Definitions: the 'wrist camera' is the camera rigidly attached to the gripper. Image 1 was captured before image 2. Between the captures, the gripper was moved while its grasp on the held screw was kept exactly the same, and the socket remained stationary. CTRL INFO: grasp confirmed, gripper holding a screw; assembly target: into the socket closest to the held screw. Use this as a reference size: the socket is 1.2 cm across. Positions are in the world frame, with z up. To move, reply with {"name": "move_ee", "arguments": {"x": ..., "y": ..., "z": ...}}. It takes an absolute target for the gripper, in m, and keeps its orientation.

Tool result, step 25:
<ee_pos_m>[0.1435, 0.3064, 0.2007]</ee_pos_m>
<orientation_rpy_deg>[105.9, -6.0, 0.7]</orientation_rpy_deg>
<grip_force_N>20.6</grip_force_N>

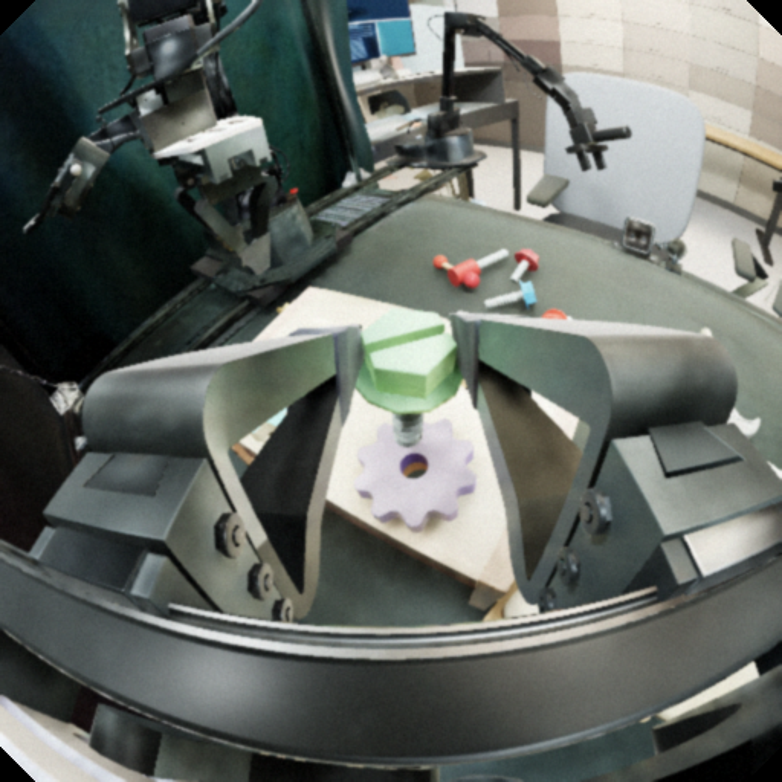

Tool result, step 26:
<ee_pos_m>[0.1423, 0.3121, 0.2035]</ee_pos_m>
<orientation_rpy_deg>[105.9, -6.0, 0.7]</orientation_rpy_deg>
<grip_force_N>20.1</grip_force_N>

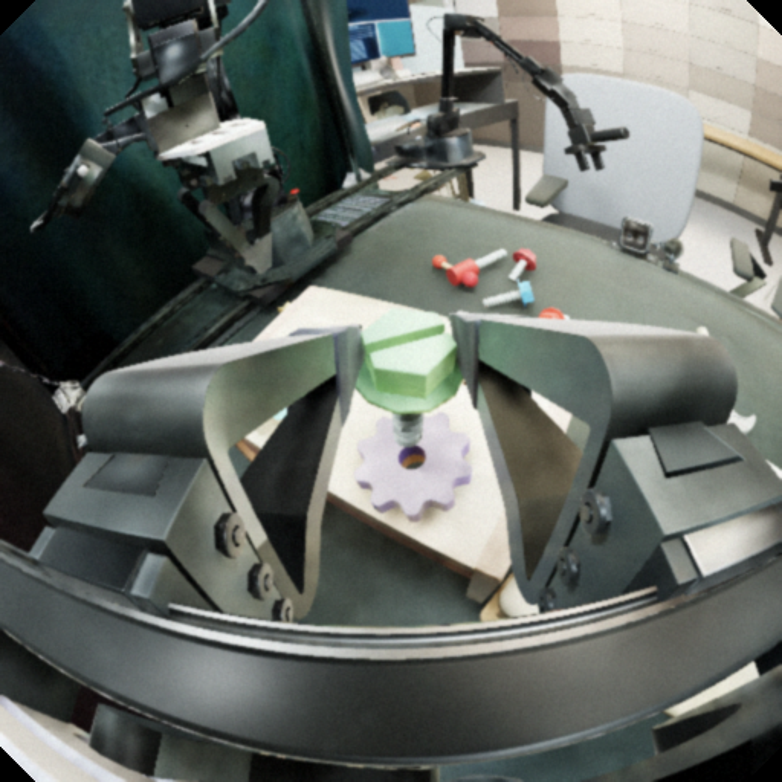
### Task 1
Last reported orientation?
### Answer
[105.9, -6.0, 0.7]
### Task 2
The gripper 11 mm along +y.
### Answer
{"name": "move_ee", "arguments": {"x": 0.1423, "y": 0.3231, "z": 0.2035}}
